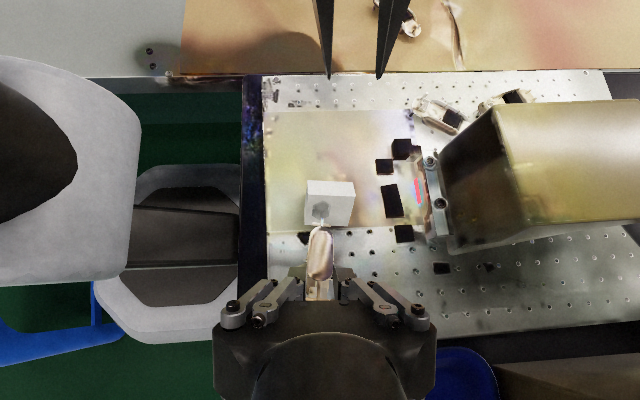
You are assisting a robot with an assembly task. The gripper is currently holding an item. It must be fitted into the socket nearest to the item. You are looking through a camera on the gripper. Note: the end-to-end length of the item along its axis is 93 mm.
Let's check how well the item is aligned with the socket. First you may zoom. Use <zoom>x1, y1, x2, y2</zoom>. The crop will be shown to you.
<zoom>220, 130, 400, 310</zoom>
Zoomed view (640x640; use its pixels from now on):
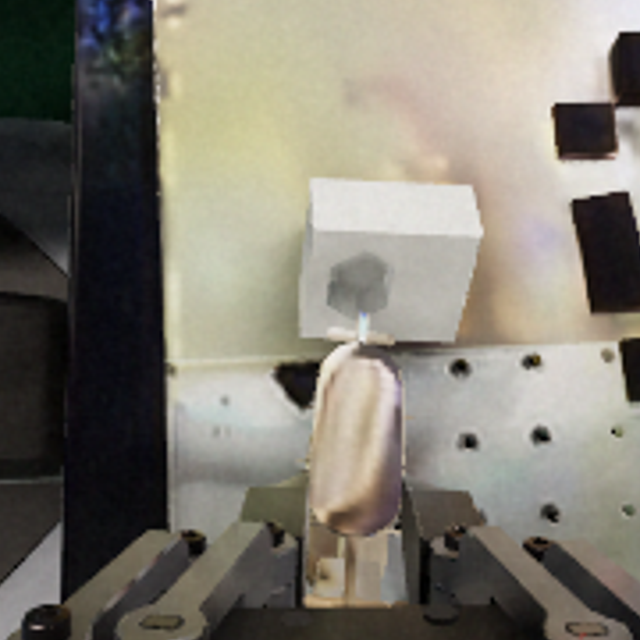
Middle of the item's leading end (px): [359, 329]
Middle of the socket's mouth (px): [360, 287]
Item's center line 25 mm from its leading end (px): [355, 401]
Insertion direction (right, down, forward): [-0.06, -0.68, 0.73]
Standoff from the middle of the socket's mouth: 20.4 mm
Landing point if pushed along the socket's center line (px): [354, 278]

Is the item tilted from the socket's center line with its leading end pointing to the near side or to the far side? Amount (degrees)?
0°

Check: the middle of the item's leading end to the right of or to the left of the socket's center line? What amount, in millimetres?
1.4 mm left

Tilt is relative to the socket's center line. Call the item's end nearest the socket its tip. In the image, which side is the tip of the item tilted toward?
Right

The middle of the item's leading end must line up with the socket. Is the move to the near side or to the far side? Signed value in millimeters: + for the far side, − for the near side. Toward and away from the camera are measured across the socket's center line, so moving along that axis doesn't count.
3.9
